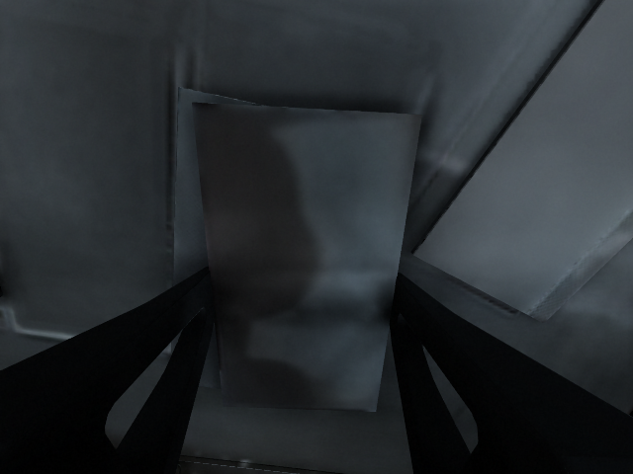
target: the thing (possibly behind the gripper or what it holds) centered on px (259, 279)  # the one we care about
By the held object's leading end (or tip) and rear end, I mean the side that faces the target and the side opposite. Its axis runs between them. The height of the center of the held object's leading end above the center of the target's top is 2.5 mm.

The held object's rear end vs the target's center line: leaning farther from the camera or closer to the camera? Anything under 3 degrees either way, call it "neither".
neither
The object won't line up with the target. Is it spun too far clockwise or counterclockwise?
It's spun 9° too far counterclockwise.
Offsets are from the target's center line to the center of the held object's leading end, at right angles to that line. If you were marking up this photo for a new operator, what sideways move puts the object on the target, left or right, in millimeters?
Left, 15.6 mm
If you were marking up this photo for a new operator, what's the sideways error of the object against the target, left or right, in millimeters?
Right, 15.6 mm
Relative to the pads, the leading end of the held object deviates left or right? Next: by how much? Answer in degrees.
Can't tell exactly from this view: probably between 6 degrees left and 23 degrees right. I'd look again from closer, or from another side.
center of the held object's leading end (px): (303, 285)
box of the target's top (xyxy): [168, 85, 390, 403]
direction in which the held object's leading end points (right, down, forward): [0.00, -0.40, 0.92]
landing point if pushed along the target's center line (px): (304, 281)
